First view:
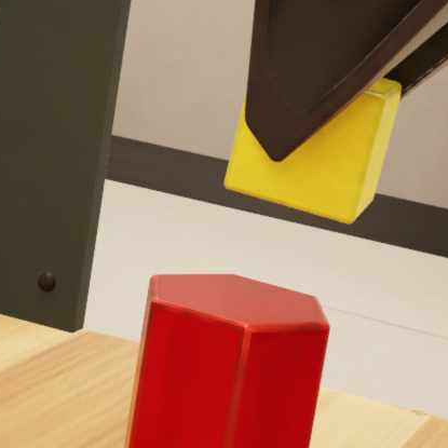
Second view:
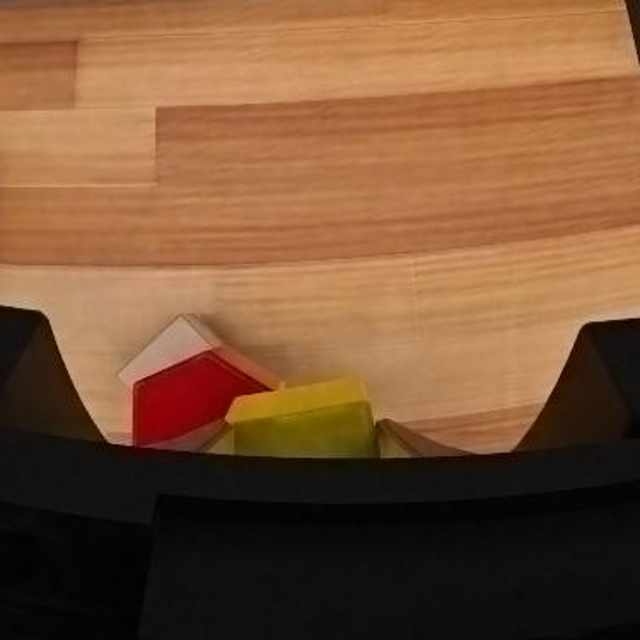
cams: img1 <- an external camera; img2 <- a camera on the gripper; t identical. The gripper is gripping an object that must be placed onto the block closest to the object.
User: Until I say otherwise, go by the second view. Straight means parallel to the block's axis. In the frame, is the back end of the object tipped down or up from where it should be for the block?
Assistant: down
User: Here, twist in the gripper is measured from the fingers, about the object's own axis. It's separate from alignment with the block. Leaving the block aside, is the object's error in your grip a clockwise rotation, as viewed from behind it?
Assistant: No
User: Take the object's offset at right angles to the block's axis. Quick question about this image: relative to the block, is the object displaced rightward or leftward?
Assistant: It's displaced rightward.
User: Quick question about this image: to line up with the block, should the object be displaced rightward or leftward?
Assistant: It should be displaced leftward.
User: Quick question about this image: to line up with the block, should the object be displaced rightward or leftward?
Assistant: It should be displaced leftward.
